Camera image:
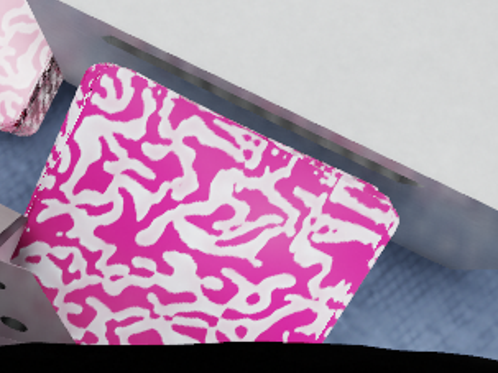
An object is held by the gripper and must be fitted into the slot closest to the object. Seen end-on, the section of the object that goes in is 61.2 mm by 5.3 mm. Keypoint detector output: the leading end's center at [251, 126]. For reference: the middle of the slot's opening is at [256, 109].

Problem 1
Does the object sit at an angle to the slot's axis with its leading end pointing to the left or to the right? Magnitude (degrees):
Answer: right, 1 deg

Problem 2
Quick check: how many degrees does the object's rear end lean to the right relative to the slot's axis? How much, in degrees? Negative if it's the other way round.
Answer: -1

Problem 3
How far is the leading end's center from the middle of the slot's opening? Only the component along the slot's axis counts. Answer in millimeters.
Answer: 2.9 mm

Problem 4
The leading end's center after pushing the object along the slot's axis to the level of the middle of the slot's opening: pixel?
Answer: [258, 111]

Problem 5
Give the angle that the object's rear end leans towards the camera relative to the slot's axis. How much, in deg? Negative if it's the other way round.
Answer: -21

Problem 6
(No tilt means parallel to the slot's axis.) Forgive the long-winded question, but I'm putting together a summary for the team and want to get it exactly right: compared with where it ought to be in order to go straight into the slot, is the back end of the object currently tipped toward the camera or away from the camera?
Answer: Away

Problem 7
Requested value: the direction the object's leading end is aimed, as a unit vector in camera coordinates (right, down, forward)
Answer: [0.42, -0.87, -0.25]

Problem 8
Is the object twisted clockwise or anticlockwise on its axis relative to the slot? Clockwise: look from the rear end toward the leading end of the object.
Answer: clockwise

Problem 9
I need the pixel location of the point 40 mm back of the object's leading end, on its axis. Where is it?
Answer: [152, 312]
